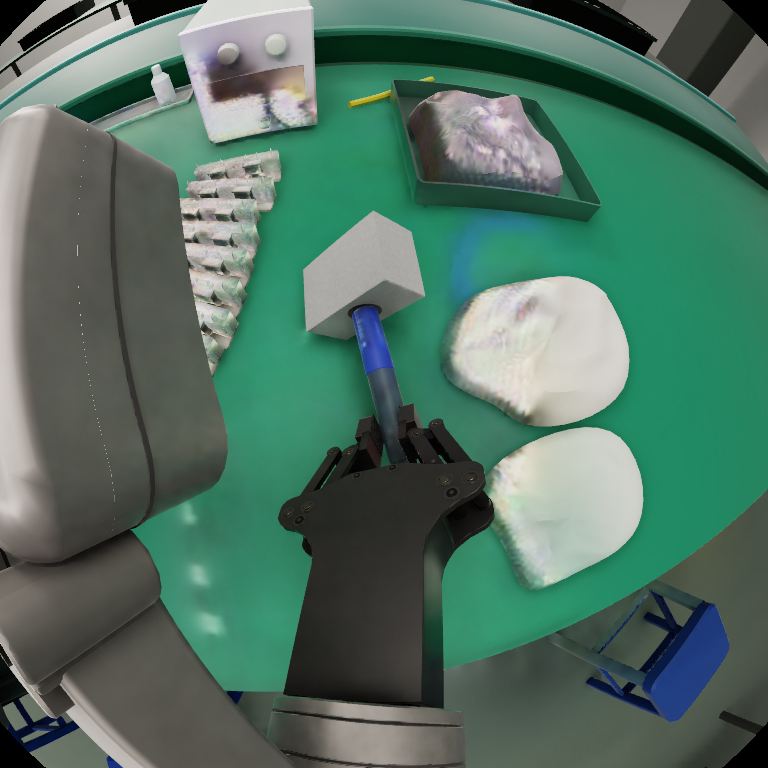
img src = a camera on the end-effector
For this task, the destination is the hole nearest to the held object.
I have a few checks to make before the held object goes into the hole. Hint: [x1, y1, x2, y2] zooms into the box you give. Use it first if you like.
[290, 270, 420, 400]
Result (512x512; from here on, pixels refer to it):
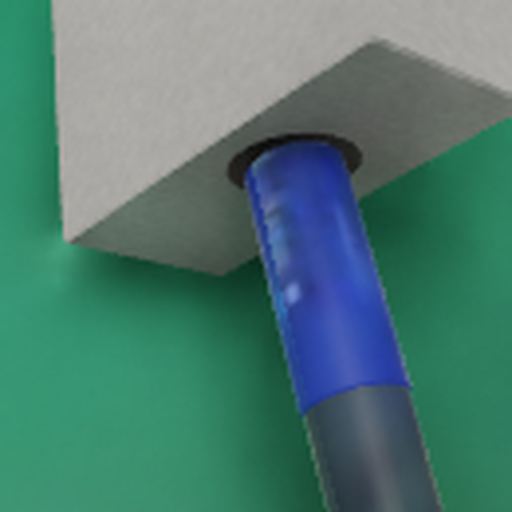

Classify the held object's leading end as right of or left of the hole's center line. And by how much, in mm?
0 mm

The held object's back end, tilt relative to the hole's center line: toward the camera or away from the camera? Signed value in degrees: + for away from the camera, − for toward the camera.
-1.4

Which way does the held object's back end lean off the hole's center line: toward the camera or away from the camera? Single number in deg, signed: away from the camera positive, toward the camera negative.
-1.4

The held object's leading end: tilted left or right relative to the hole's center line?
Left

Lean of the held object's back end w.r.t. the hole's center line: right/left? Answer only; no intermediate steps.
Right

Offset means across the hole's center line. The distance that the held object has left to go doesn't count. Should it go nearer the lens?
No

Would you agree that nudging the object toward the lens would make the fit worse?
Yes
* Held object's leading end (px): [292, 164]
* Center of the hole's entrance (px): [294, 165]
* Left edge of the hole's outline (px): [226, 174]
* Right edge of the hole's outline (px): [362, 157]
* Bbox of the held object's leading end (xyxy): [243, 137, 342, 189]
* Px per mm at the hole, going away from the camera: 2.7
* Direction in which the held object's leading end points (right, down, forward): [-0.25, -0.93, 0.27]
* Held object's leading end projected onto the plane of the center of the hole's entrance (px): [291, 157]
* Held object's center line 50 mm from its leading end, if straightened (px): [330, 461]
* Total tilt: 6.9 degrees
